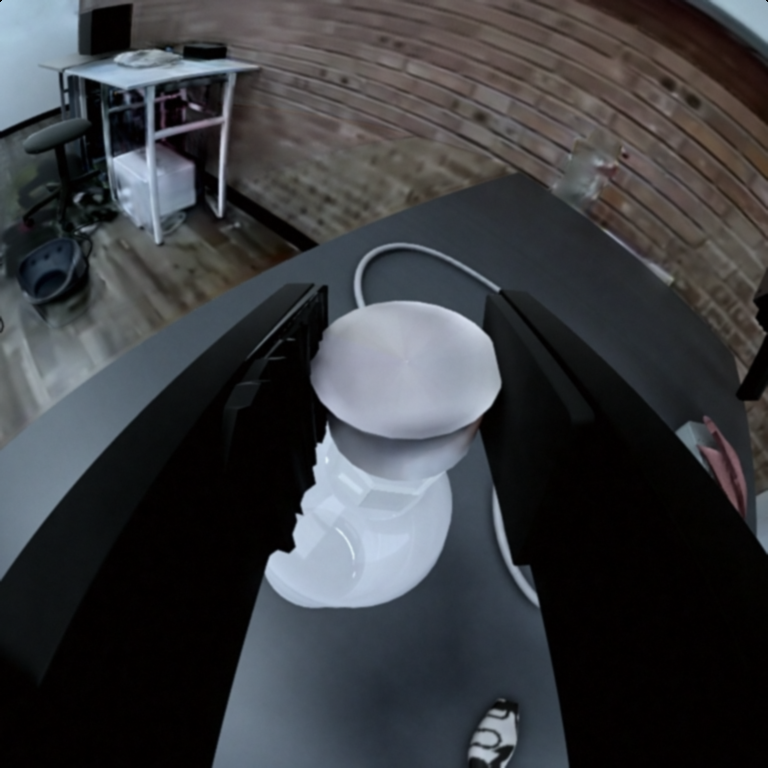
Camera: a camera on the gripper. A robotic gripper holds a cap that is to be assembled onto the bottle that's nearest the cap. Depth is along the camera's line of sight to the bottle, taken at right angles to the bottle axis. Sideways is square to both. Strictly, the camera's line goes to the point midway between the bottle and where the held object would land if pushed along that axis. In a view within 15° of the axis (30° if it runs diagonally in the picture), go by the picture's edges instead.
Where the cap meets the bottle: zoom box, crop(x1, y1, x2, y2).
crop(270, 310, 510, 550)
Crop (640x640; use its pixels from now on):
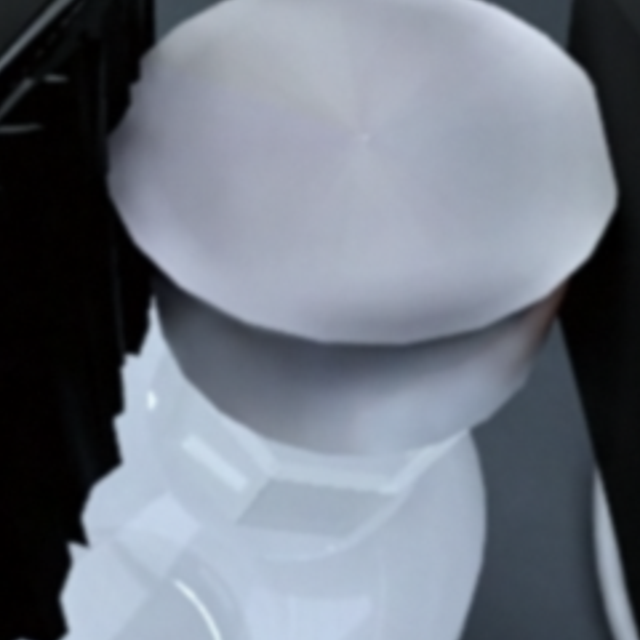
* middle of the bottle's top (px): (339,344)
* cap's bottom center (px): (355,278)
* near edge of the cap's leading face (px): (253,433)
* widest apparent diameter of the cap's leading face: 399 px
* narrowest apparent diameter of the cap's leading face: 318 px
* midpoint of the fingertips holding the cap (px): (360,103)
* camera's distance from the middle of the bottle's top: 8.2 cm
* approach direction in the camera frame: [-0.27, 0.56, 0.79]
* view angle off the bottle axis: 32 deg
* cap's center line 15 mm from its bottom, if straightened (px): (424,168)
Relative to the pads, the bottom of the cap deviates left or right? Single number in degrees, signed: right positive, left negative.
0
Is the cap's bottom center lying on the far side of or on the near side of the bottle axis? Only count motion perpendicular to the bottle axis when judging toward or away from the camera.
far side
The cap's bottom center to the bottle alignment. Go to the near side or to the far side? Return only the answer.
near side
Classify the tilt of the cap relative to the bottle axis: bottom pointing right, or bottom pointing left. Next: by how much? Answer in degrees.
right, 17 deg
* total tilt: 17 deg
